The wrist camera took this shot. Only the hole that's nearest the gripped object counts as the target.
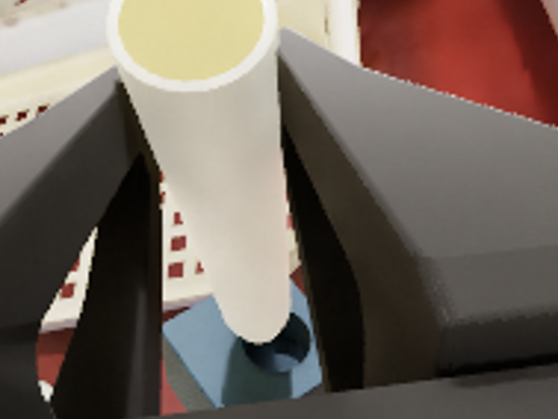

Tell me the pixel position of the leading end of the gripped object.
(259, 318)
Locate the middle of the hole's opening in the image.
(276, 339)
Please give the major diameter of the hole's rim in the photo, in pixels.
70 px
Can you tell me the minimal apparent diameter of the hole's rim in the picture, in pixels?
63 px
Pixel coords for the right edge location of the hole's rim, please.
(311, 341)
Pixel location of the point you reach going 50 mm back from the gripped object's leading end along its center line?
(247, 266)
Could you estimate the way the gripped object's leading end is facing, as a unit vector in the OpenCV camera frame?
[0.00, 0.39, 0.92]
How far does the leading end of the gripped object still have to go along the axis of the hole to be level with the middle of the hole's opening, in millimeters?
4.1 mm
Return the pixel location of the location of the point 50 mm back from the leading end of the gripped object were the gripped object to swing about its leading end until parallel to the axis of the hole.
(265, 220)
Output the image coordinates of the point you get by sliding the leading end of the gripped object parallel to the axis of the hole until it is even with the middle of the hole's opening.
(258, 325)
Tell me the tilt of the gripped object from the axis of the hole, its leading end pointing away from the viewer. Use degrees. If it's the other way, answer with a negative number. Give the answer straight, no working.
14.6
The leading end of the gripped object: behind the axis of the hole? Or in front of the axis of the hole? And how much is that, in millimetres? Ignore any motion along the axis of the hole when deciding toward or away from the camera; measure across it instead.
behind, 4.3 mm
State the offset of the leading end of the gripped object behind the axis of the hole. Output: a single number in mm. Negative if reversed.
4.3
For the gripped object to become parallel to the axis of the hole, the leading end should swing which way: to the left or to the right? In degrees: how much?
left, 3.6 degrees
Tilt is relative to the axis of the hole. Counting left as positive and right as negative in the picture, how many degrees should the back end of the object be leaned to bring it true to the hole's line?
-3.6°
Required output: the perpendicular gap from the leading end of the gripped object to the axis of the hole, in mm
7.1 mm
